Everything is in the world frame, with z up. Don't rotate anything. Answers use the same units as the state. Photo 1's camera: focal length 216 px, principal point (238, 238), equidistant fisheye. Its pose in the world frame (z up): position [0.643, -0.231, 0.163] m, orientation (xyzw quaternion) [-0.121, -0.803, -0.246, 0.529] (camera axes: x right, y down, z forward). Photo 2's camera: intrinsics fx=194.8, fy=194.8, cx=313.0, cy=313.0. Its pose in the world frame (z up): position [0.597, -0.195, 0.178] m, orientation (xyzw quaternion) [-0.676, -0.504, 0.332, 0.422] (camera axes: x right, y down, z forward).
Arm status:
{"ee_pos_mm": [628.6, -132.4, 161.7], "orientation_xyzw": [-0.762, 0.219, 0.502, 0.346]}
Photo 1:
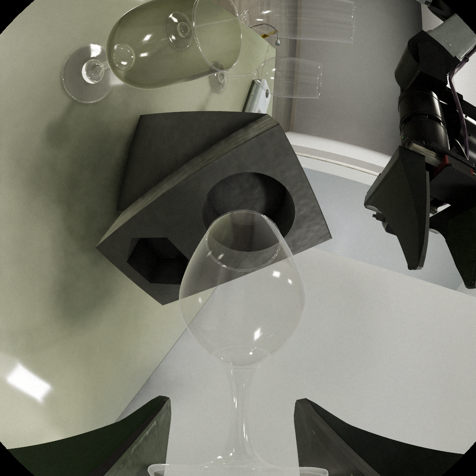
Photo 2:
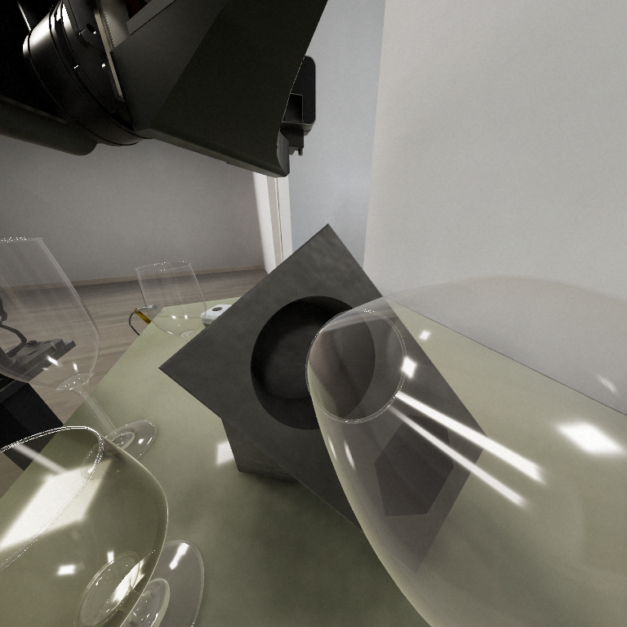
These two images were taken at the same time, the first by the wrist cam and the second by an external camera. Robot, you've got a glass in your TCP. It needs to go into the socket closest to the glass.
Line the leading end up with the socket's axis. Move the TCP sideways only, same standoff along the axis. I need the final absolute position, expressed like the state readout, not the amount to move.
[629.0, -145.6, 164.2]
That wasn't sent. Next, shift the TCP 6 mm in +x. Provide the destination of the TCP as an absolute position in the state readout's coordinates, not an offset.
[634.6, -132.4, 161.7]
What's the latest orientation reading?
[-0.762, 0.219, 0.502, 0.346]
